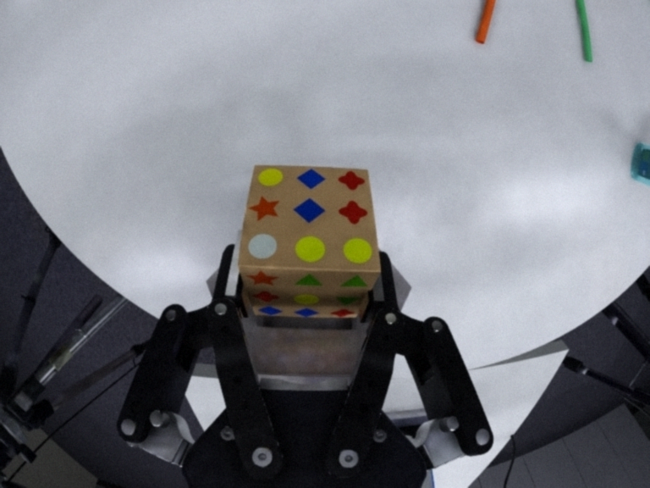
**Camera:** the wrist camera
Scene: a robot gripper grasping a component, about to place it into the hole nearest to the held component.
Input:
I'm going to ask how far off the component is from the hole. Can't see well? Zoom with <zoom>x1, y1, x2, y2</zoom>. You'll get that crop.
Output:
<zoom>180, 130, 440, 390</zoom>
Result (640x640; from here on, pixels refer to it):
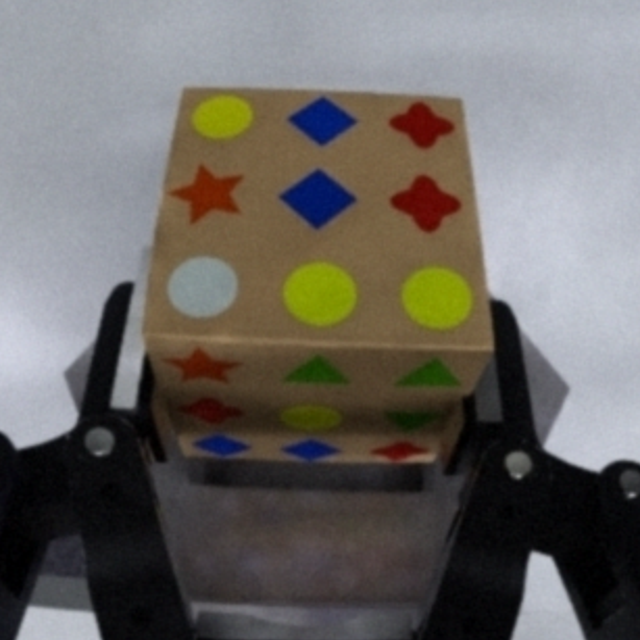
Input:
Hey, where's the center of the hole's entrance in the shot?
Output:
(315, 383)
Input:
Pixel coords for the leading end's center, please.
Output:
(314, 349)
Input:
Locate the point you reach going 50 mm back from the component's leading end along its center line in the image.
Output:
(316, 216)
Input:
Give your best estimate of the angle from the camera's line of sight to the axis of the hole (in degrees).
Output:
32°
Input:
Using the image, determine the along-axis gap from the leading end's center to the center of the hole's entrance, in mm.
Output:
13.3 mm
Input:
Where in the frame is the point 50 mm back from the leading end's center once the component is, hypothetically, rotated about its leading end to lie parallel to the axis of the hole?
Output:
(315, 187)
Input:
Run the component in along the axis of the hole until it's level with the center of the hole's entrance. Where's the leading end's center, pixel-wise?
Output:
(314, 381)
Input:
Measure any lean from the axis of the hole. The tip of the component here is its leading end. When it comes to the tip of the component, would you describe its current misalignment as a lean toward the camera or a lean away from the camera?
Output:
Away
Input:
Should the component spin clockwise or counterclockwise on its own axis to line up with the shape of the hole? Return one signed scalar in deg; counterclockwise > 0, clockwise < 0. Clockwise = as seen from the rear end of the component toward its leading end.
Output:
-1
